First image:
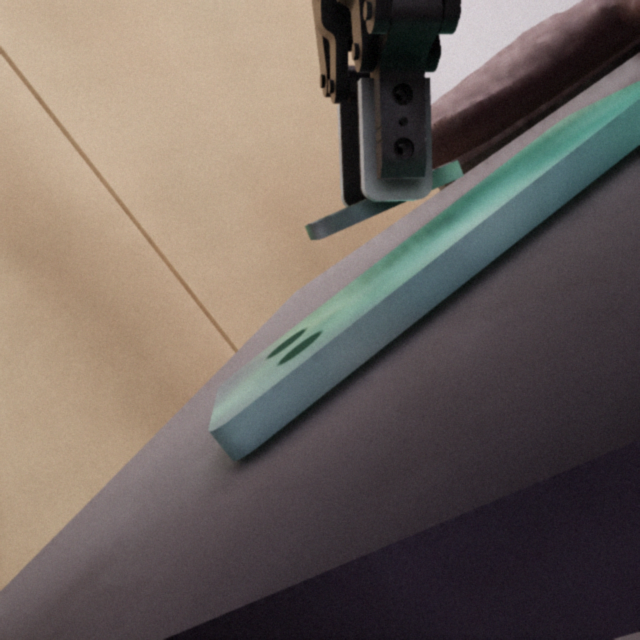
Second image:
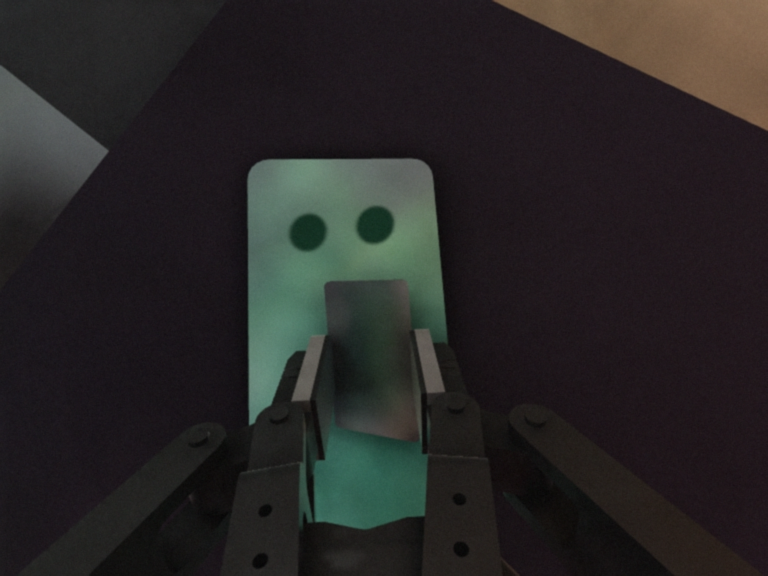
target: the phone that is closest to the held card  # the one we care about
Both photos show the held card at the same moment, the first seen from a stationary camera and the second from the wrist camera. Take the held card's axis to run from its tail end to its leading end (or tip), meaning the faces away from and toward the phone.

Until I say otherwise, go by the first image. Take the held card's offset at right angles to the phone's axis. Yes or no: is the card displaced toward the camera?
No
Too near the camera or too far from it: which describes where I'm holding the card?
Too far from it.
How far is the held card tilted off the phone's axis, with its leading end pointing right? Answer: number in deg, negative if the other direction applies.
-14
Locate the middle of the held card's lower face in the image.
(391, 205)
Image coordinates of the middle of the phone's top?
(421, 244)
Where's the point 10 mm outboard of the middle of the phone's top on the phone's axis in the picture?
(403, 220)
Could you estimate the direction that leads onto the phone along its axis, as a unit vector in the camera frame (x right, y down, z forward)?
[0.60, 0.79, 0.13]
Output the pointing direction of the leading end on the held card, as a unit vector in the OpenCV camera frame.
[0.40, 0.91, 0.15]
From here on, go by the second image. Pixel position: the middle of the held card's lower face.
(372, 359)
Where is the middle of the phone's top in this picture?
(349, 356)
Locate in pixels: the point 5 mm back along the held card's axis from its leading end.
(372, 362)
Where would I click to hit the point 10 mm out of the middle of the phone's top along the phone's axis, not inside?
(347, 355)
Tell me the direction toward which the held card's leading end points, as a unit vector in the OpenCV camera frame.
[0.01, -0.05, 1.00]
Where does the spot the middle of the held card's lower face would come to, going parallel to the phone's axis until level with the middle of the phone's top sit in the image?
(373, 359)
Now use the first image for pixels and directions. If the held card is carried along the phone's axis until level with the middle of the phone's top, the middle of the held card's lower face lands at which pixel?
(418, 242)
